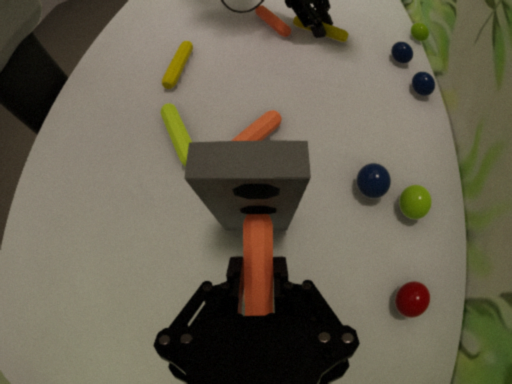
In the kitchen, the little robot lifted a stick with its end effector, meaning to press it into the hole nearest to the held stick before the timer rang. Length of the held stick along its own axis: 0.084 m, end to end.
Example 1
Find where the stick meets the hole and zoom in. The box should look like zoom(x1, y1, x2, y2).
zoom(190, 180, 330, 320)
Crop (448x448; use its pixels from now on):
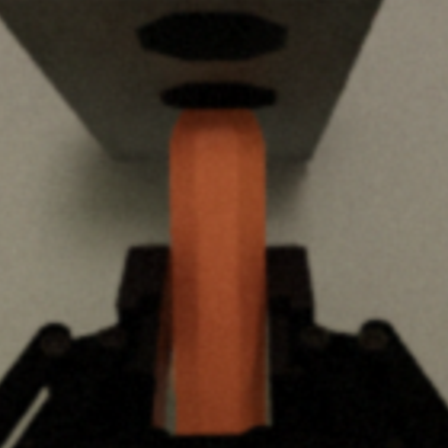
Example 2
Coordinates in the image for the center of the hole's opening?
x=218, y=98
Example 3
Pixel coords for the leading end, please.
x=216, y=109
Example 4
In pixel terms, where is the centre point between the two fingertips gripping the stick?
x=219, y=268
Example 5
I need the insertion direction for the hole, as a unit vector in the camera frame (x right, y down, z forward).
[0.01, -0.94, 0.33]
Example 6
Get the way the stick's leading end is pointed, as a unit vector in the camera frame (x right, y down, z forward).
[-0.01, -1.00, 0.09]
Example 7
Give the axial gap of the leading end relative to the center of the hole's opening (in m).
0.0018 m
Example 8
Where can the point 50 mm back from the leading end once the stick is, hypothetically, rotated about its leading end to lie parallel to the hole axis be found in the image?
x=215, y=361
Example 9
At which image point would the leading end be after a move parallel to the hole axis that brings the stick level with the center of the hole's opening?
x=216, y=100
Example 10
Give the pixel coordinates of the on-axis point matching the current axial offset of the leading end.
x=218, y=106
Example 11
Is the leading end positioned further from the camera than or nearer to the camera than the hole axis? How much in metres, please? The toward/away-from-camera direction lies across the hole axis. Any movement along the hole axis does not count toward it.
Unclear from this view: somewhere between 0.0040 m nearer and 0.0070 m further. I'd look again from closer, or from another side.
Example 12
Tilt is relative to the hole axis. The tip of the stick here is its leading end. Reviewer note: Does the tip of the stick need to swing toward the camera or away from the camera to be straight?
The tip needs to swing 14° away from the camera.
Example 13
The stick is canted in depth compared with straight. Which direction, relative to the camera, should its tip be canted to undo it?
Away from the camera
